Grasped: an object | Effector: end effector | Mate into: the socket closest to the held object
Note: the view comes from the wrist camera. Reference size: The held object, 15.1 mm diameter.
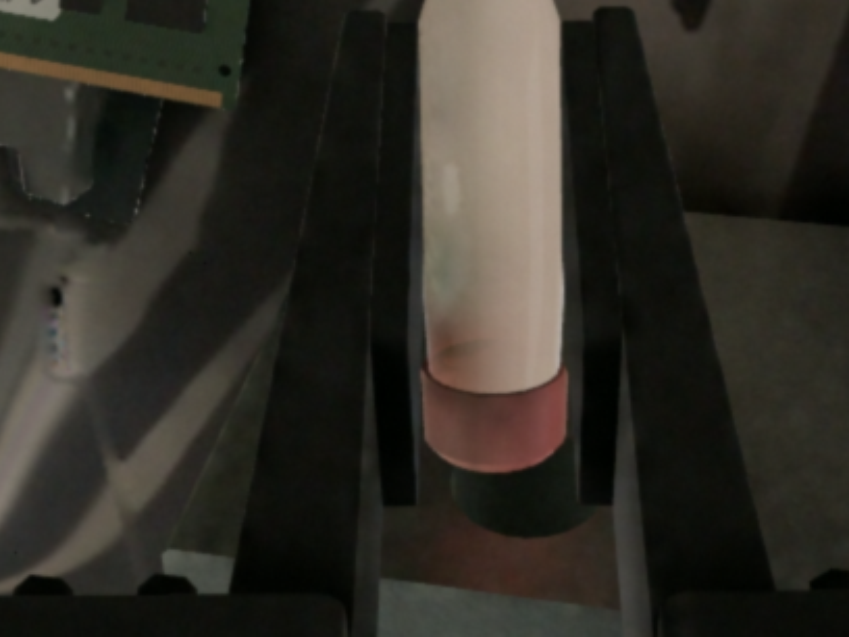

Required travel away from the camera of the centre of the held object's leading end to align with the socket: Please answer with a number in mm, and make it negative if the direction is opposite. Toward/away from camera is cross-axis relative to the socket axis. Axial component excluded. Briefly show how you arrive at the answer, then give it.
Leading end at (495, 445), socket at (528, 481)
Gap along the axis ≈ 10.1 mm
Pushed straight in, it lands at (496, 517)
Its miss has a component of 35.5 px toward the camera
Scale that way ≈ 6.5 px/mm
Offset = 35.5 / 6.5 = 5.5 mm
Answer: 5.5
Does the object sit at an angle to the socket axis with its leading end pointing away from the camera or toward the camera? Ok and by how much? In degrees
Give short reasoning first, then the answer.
If it were straight, the object would be seen about 49° from end-on
It's seen about 63° from end-on
Its rear end leans 63 - 49 = 14° away from the camera, so its leading end points toward the camera
Answer: 14° toward
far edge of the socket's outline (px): (526, 429)
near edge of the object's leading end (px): (494, 479)
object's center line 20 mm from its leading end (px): (492, 264)
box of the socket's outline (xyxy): [450, 429, 606, 538]
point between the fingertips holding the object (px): (490, 105)
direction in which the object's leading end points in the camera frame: [0.02, 0.97, 0.23]
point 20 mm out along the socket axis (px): (526, 336)
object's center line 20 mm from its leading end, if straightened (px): (491, 289)
